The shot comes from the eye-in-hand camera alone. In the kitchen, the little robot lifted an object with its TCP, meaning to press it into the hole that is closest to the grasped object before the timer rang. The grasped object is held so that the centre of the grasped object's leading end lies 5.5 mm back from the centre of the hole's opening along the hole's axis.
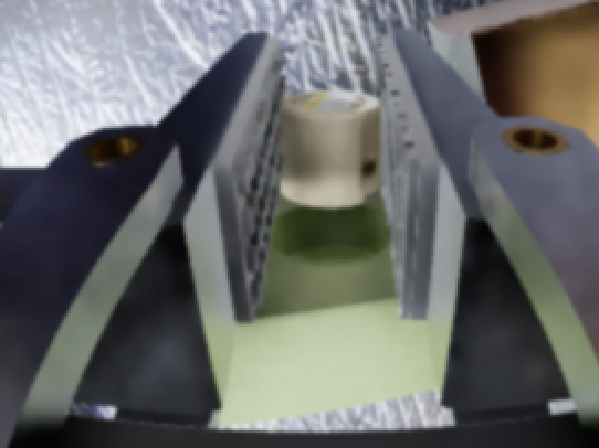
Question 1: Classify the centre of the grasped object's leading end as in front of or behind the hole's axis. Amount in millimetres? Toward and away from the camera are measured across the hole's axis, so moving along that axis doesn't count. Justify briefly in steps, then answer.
Leading end at (330, 188), hole at (331, 229)
Gap along the axis ≈ 5.5 mm
Pushed straight in, it lands at (331, 215)
Its miss has a component of 14.0 px away from the viewer
Scale that way ≈ 2.5 px/mm
Offset = 14.0 / 2.5 = 5.6 mm
Answer: behind, 5.6 mm

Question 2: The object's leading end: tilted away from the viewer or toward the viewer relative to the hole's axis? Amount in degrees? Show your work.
If it were straight, the object would be seen about 66° from end-on
It's seen about 67° from end-on
Its tail end leans 67 - 66 = 1° away from the viewer, so its leading end points toward the viewer
Answer: toward, 1°
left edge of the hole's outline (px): (267, 231)
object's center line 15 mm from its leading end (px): (330, 110)
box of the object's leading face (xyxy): [278, 170, 382, 210]
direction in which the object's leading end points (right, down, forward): [0.00, 0.96, 0.29]
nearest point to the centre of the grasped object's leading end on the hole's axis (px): (330, 202)
